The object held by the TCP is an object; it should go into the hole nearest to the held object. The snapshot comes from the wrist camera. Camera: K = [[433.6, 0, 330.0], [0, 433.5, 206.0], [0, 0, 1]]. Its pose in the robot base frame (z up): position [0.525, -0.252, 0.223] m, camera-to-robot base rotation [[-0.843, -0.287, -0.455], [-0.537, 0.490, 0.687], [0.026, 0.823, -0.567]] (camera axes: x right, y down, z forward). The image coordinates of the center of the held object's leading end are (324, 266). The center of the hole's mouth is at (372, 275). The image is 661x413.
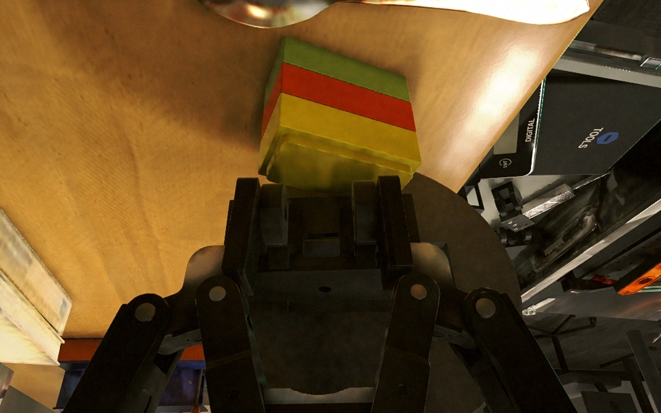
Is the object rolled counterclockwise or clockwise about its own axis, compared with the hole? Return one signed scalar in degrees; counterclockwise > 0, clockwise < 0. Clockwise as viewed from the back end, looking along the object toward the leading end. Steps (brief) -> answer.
Across its leading end, its midline runs from (240, 269) to (408, 263)
Matched to the hole, that would run from (240, 269) to (408, 262)
So it's rolled about 0°
Final answer: 0
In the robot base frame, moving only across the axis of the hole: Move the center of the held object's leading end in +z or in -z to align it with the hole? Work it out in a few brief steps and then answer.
Move right ≈ 22.3 mm, along [-0.85, -0.46, 0.26]
Move away from the camera ≈ 3.3 mm, along [-0.22, -0.12, -0.97]
z: 22.3 × 0.26 + 3.3 × -0.97 = 2.6 mm
Final answer: +z
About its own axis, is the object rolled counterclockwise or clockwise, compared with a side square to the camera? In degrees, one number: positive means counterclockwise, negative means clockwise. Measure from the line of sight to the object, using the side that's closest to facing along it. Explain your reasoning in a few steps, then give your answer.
Across its leading end, its midline runs from (240, 269) to (408, 263)
Square to the camera, that would run from (240, 274) to (407, 258)
So it's rolled about 4° clockwise
Final answer: -4
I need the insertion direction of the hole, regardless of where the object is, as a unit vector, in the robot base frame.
[-0.48, 0.88, 0.00]
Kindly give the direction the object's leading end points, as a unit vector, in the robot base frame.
[-0.56, 0.83, 0.00]
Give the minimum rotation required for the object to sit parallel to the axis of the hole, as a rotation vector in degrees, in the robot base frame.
[0, 0, -6]
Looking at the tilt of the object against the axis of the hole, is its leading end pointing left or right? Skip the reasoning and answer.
Right
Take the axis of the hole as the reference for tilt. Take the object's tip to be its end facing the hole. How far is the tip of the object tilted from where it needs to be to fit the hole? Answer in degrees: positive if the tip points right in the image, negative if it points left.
+6°
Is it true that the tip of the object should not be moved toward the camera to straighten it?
No
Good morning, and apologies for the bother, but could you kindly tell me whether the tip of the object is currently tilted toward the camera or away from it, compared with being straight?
Away
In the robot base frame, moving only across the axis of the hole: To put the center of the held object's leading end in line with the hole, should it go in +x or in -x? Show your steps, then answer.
Move right ≈ 22.3 mm, along [-0.85, -0.46, 0.26]
Move away from the camera ≈ 3.3 mm, along [-0.22, -0.12, -0.97]
x: 22.3 × -0.85 + 3.3 × -0.22 = -19.7 mm
Final answer: -x
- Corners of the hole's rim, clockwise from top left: (289, 241), (447, 242), (461, 312), (287, 312)
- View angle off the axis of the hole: 27 deg
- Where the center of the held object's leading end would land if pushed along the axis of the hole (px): (324, 270)
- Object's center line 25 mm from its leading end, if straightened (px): (328, 238)
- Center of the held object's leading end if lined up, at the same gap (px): (373, 271)
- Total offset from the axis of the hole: 22.5 mm
